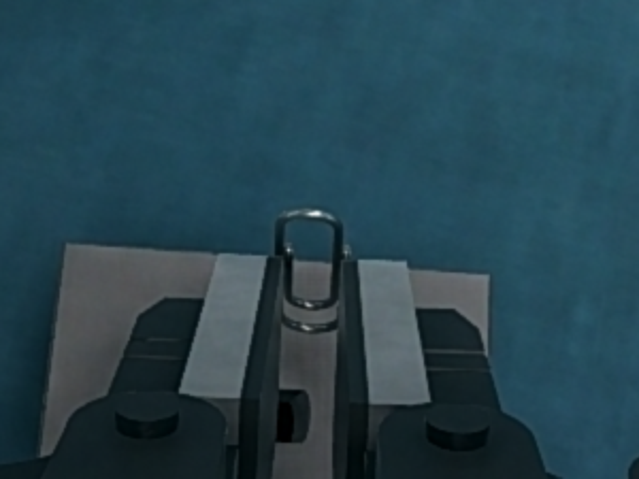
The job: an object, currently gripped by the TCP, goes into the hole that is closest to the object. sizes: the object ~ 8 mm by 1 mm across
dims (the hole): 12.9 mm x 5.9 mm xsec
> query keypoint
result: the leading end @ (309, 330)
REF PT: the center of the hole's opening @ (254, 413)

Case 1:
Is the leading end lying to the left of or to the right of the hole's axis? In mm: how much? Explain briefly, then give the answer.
Leading end at (309, 330), hole at (254, 413)
Gap along the axis ≈ 3.3 mm
Pushed straight in, it lands at (306, 333)
Its miss has a component of 50.5 px right
Scale that way ≈ 8.64 px/mm
Offset = 50.5 / 8.64 = 5.8 mm
Final answer: right, 5.8 mm
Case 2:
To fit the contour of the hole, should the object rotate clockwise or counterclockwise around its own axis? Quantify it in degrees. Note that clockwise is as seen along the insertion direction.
counterclockwise, 3°
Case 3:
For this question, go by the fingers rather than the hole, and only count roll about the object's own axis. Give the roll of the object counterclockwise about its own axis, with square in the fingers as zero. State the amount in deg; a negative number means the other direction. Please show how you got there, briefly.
Across its leading end, its midline runs from (283, 328) to (336, 332)
Square in the fingers, that would run from (283, 329) to (336, 331)
So it's rolled about 2° clockwise
Final answer: -2
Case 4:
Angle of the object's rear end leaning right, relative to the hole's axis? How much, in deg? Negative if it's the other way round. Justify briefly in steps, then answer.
Leading end at (309, 330)
20 mm back along its center line: (311, 250)
If it were straight, that would be at (333, 306)
The difference has a component of 21.3 px left
At about 9.62 px/mm, that's 21.3 / 9.62 = 2.2 mm
Its rear end leans asin(2.2 / 20) = 6° that way, so its leading end points right
Final answer: -6
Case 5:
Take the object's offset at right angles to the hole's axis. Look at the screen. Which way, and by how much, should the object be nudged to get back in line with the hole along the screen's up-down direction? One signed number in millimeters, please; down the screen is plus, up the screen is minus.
+9.0 mm
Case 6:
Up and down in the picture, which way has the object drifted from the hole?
Up
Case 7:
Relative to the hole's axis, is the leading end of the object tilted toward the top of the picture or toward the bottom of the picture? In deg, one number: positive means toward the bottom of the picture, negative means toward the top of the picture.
17
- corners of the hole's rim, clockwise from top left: (199, 383), (311, 390), (308, 444), (195, 437)
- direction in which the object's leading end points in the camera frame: [-0.04, 0.61, 0.79]
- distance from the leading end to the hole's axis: 10.8 mm
